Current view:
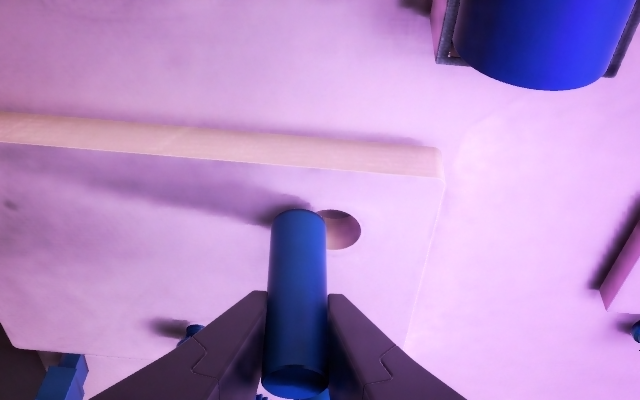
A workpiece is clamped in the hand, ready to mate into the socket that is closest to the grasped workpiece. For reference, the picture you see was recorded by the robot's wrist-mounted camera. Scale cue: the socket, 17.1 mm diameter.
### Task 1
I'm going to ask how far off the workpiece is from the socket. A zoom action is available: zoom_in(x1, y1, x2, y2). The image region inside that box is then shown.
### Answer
zoom_in(190, 120, 470, 400)
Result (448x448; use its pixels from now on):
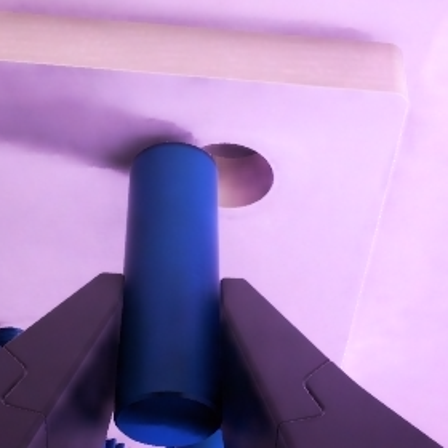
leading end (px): (173, 170)
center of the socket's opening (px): (226, 177)
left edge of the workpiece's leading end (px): (129, 168)
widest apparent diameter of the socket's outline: 92 px
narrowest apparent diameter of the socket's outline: 64 px
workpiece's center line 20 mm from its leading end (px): (171, 259)
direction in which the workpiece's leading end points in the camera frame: [-0.01, -0.71, 0.71]
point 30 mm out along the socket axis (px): (216, 308)
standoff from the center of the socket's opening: 4 mm
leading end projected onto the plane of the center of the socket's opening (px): (175, 156)
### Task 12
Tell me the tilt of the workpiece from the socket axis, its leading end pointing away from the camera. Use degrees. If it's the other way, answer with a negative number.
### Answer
-1
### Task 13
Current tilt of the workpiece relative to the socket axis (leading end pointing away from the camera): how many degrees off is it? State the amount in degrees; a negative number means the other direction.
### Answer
-1
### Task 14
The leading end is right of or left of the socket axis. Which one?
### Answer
left
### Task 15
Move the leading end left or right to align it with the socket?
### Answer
right
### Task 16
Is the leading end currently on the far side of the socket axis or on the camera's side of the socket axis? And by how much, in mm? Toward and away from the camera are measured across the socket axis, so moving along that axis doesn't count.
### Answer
4 mm to the camera's side
